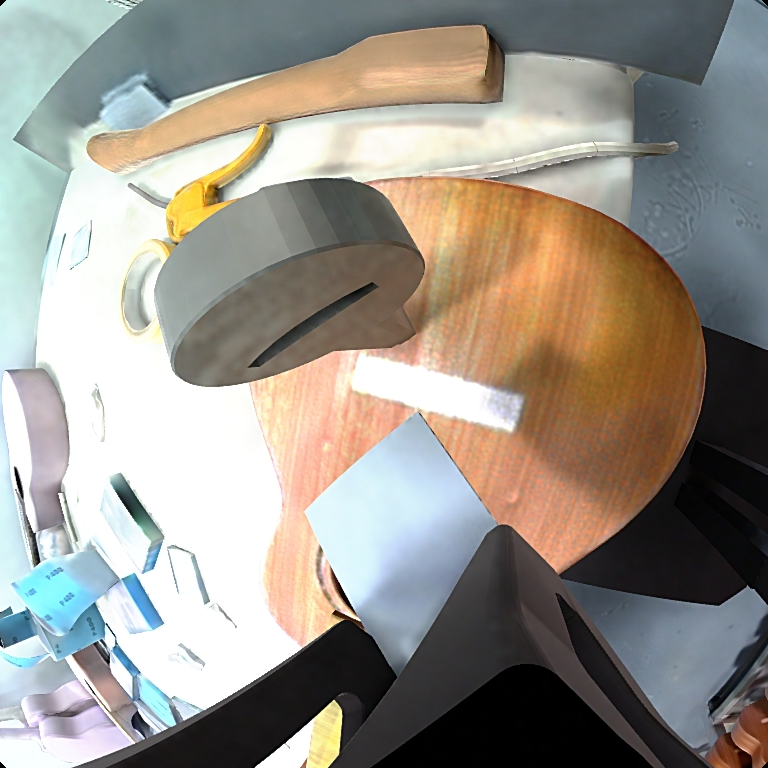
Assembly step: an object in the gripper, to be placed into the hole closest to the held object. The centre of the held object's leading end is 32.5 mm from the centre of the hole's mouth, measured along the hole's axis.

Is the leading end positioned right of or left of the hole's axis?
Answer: Left
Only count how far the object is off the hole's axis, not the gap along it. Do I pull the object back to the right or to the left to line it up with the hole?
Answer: right
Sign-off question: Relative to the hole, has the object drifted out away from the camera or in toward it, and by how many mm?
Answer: In toward the camera, 5 mm
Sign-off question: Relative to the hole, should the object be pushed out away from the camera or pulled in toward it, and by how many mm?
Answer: Out away from the camera, 5 mm
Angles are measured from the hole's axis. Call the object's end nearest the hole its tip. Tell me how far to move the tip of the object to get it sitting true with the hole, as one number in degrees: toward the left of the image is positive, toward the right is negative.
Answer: -4°
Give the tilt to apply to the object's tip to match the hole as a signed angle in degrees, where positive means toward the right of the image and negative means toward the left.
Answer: +4°
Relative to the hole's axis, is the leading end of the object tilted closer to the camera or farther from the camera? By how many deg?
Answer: Farther, 25°
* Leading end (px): [355, 467]
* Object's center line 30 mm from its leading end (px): [434, 598]
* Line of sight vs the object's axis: 68°
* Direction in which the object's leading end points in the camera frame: [-0.49, -0.71, 0.51]
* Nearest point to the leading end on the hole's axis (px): [364, 461]
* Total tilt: 25°
